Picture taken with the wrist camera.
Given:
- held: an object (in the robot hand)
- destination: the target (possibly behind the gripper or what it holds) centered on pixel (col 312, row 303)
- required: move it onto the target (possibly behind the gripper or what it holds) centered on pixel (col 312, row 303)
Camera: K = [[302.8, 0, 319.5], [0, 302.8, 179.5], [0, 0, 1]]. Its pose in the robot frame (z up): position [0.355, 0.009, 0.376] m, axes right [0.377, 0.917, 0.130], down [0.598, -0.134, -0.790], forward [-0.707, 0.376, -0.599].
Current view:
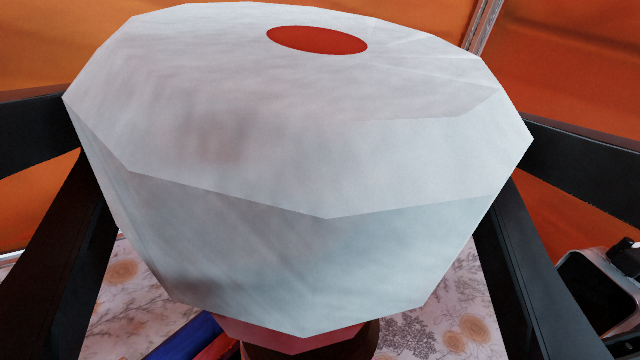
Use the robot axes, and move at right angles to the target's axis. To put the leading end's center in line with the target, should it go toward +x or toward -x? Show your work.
Move to the right ≈ 8.2 mm, along [0.47, 0.88, 0.00]
Move away from the viewer ≈ -5.3 mm, along [-0.88, 0.47, 0.00]
x: 8.2 × 0.47 + -5.3 × -0.88 = 8.5 mm
Final answer: +x

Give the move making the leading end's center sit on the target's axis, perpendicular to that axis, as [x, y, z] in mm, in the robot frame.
[8.5, 4.7, 0.0]

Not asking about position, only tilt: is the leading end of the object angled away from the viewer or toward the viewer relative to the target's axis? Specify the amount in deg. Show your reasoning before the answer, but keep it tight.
Leading end at x=294, y=251
50 mm back along its center line: x=311, y=92
If it were straight, that would be at x=314, y=90
The difference has a component of 2.3 px toward the viewer
At about 1.88 px/mm, that's 2.3 / 1.88 = 1.2 mm
Its upper end leans asin(1.2 / 50) = 1° that way, so its leading end points away from the viewer
Final answer: away, 1°

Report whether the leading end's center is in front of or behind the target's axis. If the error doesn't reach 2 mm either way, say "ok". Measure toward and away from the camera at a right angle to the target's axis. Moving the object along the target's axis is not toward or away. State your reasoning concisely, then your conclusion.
Leading end at x=294, y=251, target at x=312, y=303
Gap along the axis ≈ 17.3 mm
Pushed straight on, it lands at x=290, y=285
Its miss has a component of 14.6 px away from the viewer
Scale that way ≈ 2.77 px/mm
Offset = 14.6 / 2.77 = 5.3 mm
Final answer: behind

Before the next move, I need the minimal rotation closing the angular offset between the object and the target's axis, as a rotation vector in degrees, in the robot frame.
[-1, -1, 0]

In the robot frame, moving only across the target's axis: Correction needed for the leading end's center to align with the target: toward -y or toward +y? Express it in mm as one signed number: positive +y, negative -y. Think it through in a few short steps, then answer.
Move to the right ≈ 8.2 mm, along [0.47, 0.88, 0.00]
Move away from the viewer ≈ -5.3 mm, along [-0.88, 0.47, 0.00]
y: 8.2 × 0.88 + -5.3 × 0.47 = 4.7 mm
Final answer: 4.7

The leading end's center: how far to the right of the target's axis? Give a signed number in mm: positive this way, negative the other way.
-8.2

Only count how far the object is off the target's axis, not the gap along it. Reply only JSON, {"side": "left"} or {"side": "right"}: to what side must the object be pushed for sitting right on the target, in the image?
{"side": "right"}

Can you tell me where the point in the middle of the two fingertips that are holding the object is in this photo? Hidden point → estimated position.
x=305, y=117

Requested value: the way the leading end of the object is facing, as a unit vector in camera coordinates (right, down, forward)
[-0.12, 0.78, 0.62]

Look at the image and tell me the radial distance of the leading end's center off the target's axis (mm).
9.8 mm
